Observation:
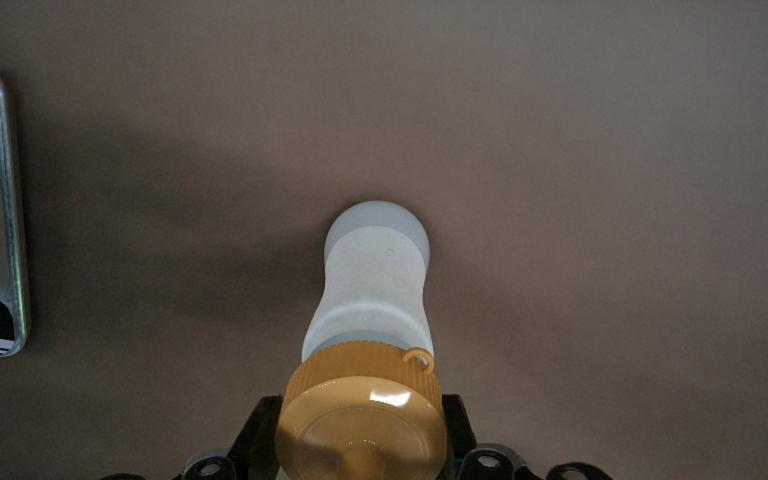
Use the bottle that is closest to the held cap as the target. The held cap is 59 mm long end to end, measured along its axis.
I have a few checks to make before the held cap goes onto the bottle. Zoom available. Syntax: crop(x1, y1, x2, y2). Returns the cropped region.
crop(240, 170, 550, 480)
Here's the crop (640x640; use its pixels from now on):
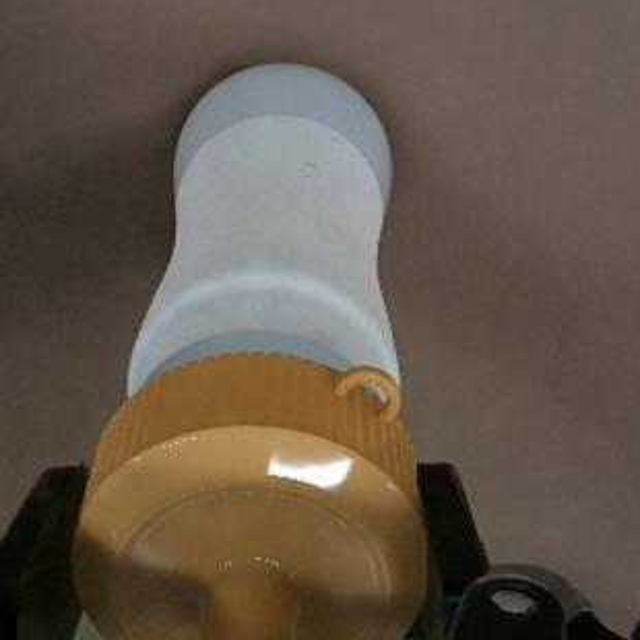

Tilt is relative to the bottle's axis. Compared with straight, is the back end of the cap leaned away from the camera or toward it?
Away from the camera

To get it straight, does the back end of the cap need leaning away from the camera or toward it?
Toward the camera
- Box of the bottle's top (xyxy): [130, 285, 395, 514]
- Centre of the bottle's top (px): (262, 405)
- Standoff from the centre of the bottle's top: 23.3 mm
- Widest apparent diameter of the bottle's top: 265 px
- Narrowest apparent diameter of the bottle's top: 228 px
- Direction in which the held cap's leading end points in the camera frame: [0.00, -0.38, 0.93]
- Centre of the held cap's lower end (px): (256, 487)

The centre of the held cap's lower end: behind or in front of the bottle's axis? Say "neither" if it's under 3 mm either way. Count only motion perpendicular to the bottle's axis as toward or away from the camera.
neither
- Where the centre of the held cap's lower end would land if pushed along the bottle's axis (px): (263, 404)
